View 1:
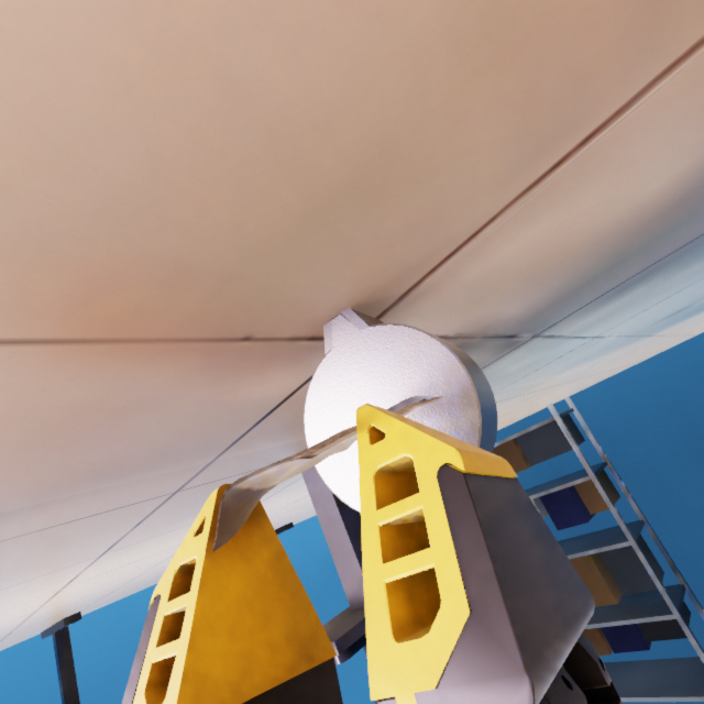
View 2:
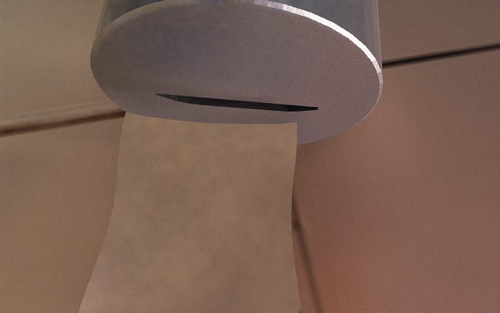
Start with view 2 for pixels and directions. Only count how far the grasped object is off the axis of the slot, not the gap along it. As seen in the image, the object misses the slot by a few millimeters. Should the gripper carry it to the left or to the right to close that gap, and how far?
To the right, 8.1 mm
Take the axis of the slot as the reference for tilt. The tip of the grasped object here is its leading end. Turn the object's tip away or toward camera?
toward
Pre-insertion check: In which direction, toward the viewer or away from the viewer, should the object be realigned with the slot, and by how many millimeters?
Away from the viewer, 3.7 mm
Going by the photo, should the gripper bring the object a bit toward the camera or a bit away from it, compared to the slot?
A bit away from the camera, 3.7 mm.
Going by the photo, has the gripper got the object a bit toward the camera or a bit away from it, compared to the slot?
A bit toward the camera, 3.7 mm.
